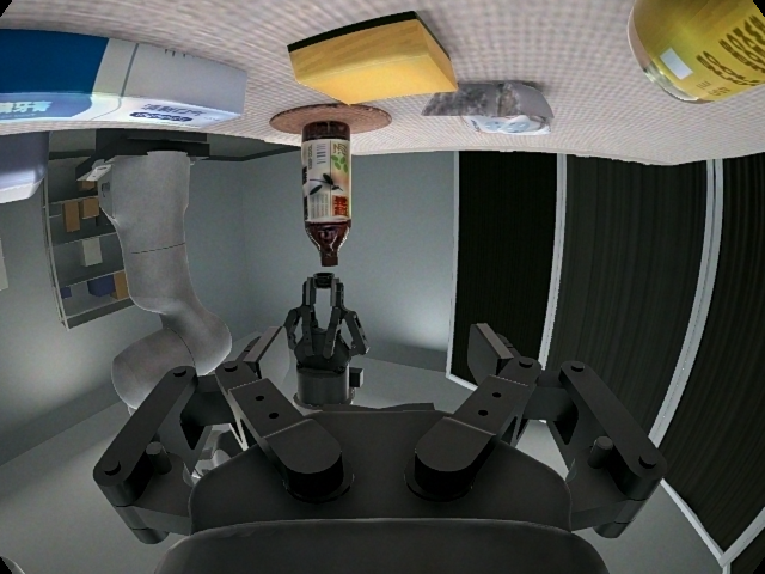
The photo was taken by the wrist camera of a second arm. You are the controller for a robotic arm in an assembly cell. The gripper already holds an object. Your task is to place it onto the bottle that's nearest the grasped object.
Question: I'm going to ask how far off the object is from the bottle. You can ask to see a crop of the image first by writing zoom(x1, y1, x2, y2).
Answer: zoom(260, 200, 380, 320)
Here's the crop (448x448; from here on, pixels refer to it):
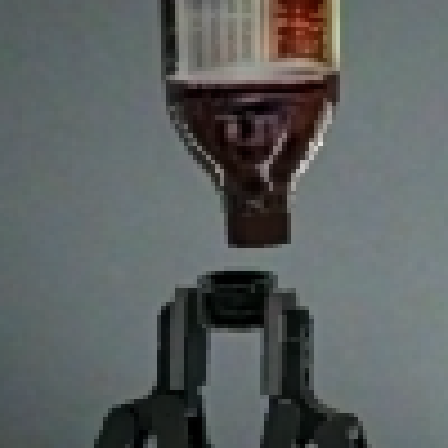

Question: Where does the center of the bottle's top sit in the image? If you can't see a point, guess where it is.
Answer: [258, 242]

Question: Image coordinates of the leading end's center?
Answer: [236, 277]

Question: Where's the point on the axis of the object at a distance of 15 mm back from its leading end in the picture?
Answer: [238, 316]

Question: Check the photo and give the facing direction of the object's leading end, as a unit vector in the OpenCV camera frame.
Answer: [0.00, -0.97, -0.25]

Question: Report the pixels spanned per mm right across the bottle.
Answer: 2.8

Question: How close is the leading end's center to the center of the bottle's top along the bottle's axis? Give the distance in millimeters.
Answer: 14 mm

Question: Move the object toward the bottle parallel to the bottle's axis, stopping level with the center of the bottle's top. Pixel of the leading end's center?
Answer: [234, 239]

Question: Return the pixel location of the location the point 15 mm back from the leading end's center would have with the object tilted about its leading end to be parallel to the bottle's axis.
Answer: [238, 316]

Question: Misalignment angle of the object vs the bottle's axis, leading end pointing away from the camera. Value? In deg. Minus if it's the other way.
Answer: 1

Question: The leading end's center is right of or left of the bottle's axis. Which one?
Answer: left
